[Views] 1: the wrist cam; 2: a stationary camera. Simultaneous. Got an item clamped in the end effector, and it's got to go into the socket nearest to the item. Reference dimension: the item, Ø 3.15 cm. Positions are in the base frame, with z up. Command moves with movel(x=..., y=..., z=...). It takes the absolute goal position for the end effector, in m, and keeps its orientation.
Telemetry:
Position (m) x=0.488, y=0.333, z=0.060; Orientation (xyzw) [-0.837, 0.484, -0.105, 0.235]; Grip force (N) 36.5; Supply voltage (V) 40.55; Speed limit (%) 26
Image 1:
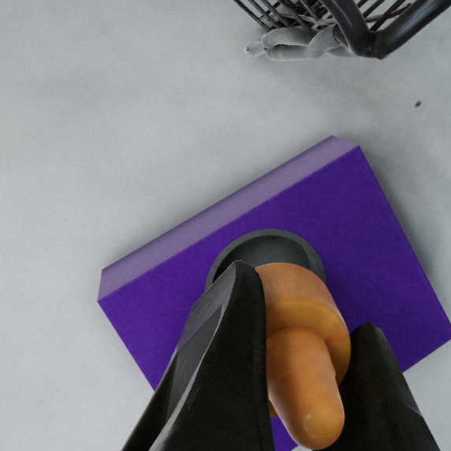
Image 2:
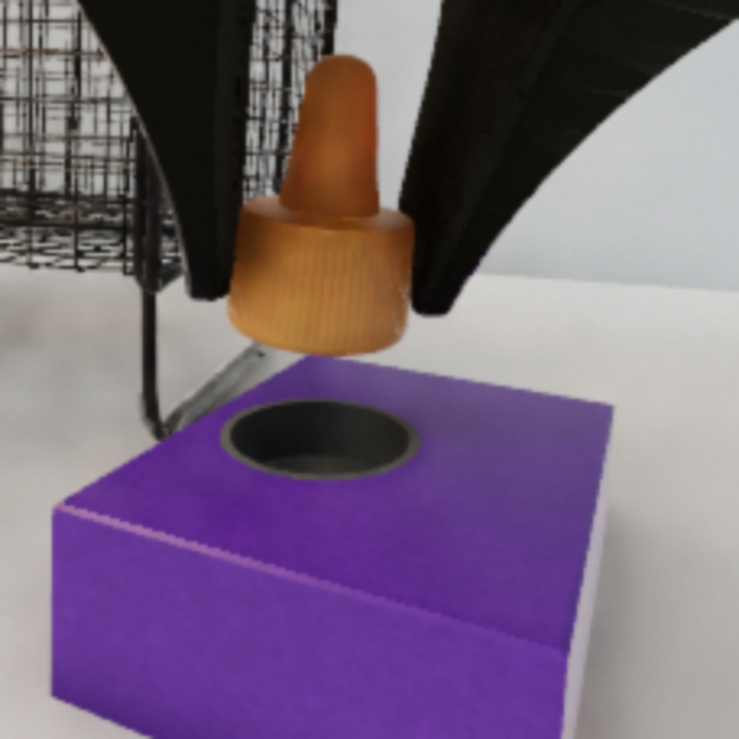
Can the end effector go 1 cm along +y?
movel(x=0.488, y=0.343, z=0.060)
